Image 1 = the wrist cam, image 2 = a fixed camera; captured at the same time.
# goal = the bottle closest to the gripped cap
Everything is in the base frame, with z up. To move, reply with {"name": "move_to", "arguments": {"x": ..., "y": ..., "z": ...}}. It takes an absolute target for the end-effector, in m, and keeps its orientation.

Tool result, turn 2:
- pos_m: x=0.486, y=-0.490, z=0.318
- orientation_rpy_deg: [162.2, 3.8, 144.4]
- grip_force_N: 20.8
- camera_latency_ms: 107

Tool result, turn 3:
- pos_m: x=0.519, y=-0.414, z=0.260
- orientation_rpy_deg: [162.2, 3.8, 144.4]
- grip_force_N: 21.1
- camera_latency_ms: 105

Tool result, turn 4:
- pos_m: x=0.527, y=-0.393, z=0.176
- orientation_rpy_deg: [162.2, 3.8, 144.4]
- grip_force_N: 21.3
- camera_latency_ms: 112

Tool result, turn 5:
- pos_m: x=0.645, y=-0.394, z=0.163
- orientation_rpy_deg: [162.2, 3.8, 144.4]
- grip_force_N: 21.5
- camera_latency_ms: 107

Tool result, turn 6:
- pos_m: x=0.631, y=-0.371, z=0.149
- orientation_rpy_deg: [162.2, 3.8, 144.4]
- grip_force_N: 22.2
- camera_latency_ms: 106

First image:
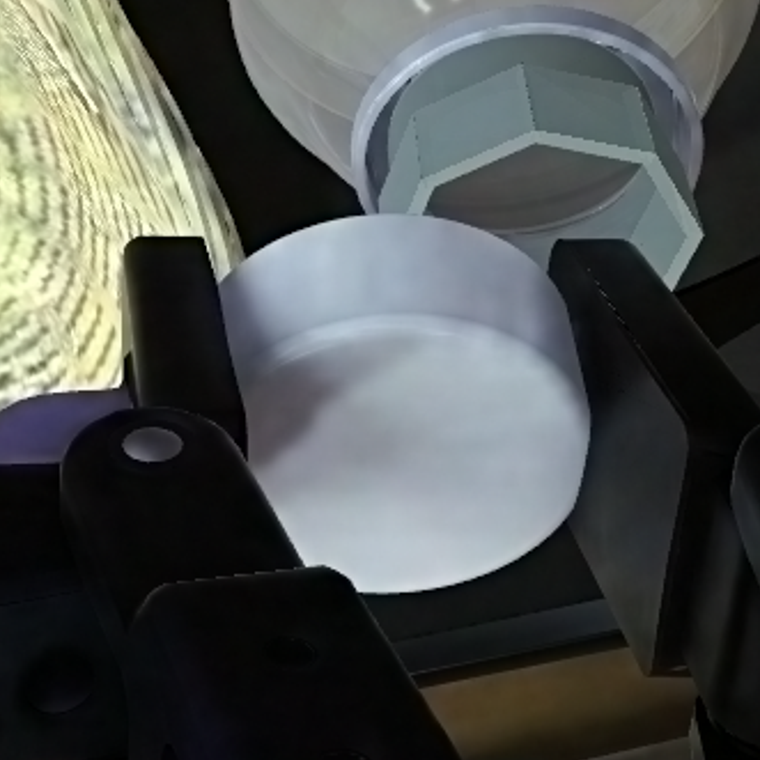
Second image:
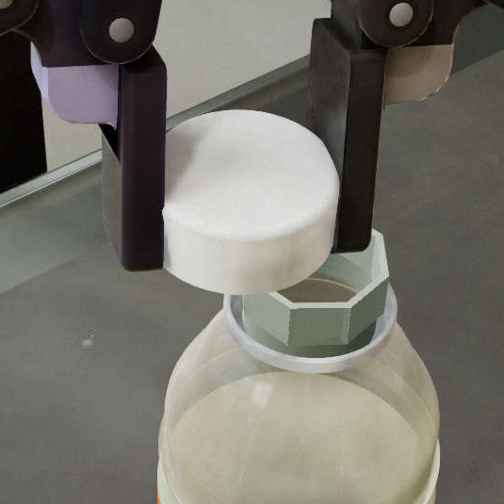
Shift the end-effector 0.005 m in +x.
{"name": "move_to", "arguments": {"x": 0.636, "y": -0.371, "z": 0.149}}
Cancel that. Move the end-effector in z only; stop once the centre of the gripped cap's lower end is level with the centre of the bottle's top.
{"name": "move_to", "arguments": {"x": 0.631, "y": -0.371, "z": 0.137}}
